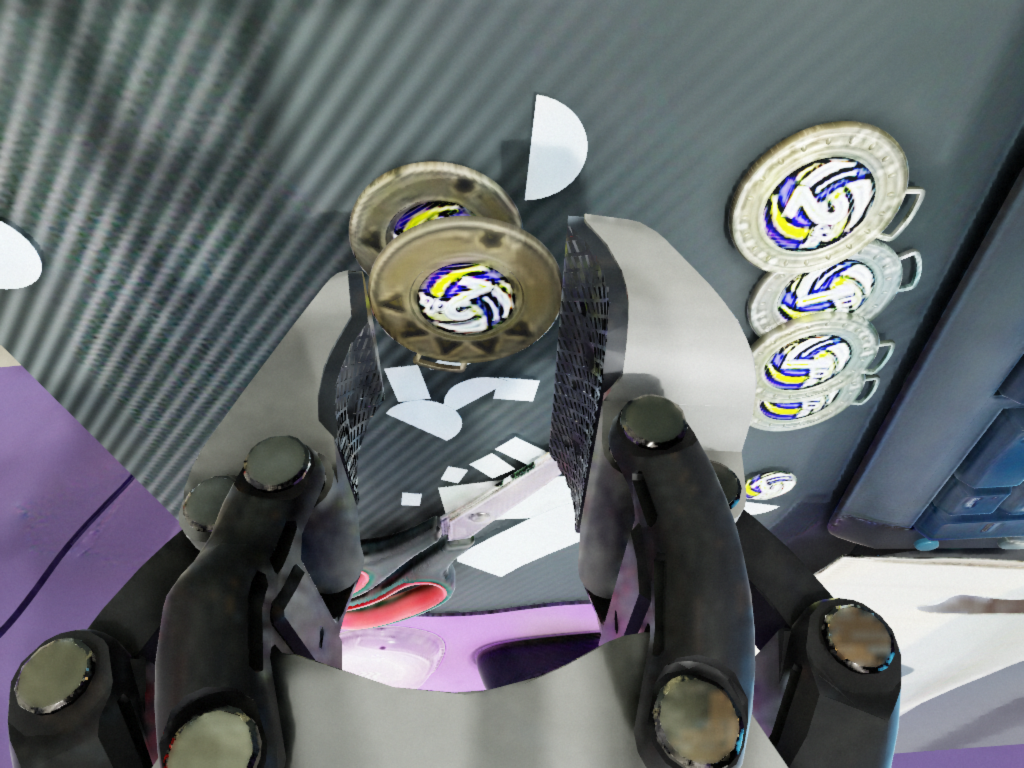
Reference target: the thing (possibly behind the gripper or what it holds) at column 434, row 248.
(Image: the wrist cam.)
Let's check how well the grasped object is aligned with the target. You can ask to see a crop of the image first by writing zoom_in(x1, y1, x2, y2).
zoom_in(270, 10, 670, 410)
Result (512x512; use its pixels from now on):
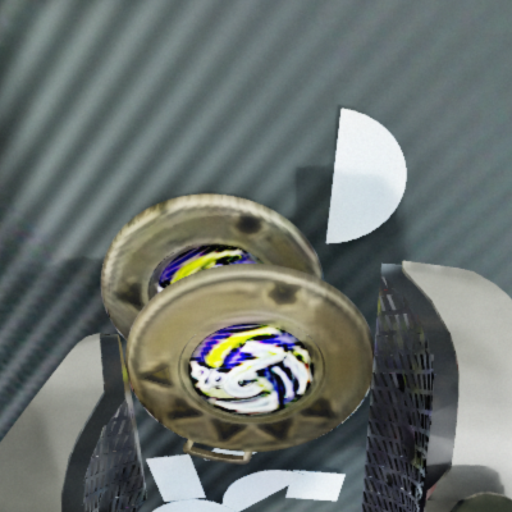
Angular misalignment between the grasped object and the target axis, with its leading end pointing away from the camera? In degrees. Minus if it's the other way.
0
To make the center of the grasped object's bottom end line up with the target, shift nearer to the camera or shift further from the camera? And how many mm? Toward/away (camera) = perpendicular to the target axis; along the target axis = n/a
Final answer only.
3 mm further
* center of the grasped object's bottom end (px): (248, 371)
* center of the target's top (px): (210, 305)
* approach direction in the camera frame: [-0.05, -0.78, 0.63]
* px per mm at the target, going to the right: 5.9
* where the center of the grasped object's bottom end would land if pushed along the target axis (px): (247, 291)
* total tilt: 0 degrees
